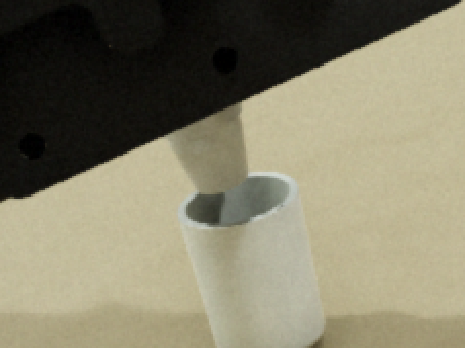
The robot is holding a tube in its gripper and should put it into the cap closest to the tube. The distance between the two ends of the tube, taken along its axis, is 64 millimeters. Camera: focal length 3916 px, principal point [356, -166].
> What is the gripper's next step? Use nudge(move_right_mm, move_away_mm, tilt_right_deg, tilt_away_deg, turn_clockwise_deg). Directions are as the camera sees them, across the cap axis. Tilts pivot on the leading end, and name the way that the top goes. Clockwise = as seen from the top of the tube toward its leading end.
nudge(1.2, 1.0, 5, 3, 0)
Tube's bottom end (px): [223, 183]
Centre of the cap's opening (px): [237, 200]
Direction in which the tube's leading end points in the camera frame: [0.28, 0.89, 0.37]
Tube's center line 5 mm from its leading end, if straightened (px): [214, 145]
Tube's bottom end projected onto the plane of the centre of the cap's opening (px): [228, 205]
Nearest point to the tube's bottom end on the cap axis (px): [232, 177]
